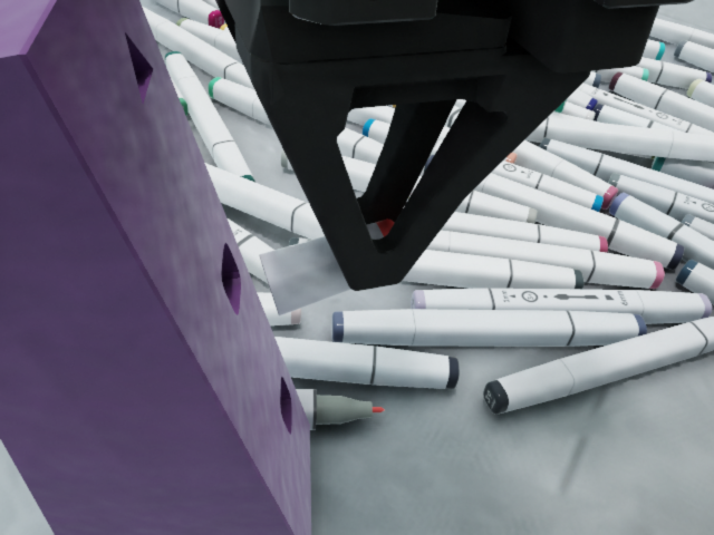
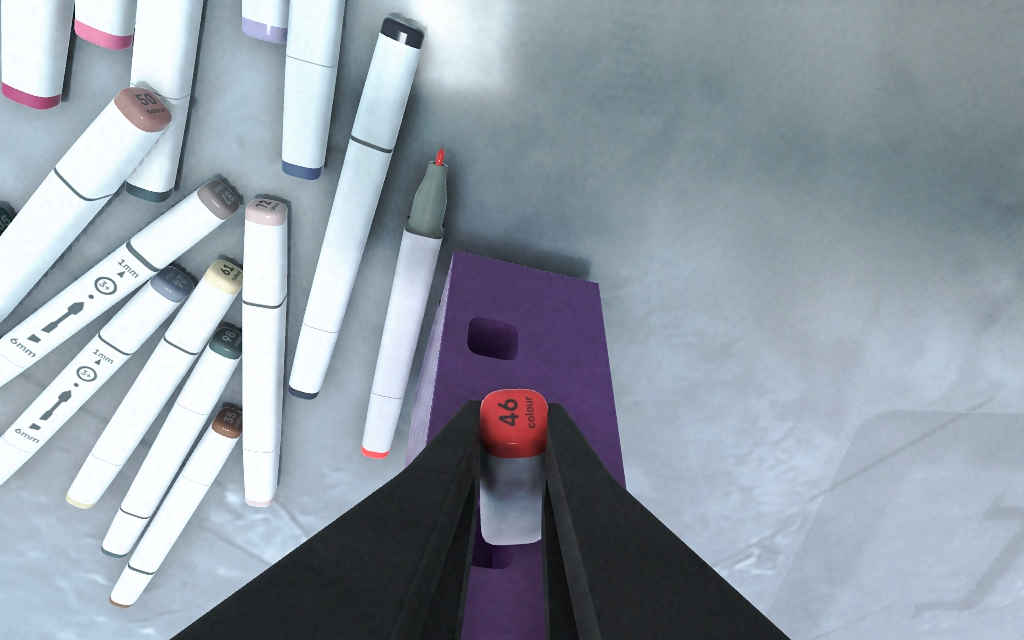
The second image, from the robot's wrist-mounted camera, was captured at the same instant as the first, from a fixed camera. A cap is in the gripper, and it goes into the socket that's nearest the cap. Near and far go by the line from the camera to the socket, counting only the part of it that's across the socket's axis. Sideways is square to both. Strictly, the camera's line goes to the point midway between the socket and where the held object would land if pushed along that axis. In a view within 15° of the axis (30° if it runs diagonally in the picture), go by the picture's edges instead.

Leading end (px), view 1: (268, 285)
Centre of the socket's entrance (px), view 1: (231, 279)
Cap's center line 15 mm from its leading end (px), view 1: (322, 268)
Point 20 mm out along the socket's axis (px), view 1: (303, 267)
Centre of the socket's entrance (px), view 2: (482, 532)
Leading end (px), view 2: (511, 514)
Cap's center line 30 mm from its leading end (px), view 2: (514, 436)
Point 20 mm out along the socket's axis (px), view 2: (503, 492)
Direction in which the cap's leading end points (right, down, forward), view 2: [-0.02, 0.73, 0.68]
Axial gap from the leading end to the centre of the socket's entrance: 10.4 mm
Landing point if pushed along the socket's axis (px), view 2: (500, 534)
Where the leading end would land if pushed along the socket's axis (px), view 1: (230, 291)
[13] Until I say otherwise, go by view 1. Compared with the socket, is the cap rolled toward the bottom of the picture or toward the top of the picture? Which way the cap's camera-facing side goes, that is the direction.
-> Down
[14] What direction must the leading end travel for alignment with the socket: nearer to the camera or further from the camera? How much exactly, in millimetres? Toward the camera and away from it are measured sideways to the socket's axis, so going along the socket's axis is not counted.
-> Further, 3.0 mm
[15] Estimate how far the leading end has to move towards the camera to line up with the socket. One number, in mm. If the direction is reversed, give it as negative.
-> -3.0
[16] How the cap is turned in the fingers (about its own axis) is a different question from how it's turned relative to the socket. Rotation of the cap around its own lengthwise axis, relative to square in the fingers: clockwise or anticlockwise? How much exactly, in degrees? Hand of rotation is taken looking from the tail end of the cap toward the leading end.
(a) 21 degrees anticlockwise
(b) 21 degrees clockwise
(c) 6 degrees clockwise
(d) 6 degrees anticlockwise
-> d
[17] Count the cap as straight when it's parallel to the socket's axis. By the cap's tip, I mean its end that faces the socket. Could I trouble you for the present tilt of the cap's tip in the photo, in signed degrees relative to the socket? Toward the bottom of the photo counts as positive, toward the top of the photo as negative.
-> +9°
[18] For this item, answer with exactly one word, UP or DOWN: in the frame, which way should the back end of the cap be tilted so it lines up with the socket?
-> DOWN
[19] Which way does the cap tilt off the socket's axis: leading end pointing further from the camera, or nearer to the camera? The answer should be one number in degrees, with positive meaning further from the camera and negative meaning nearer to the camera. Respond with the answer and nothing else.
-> -12
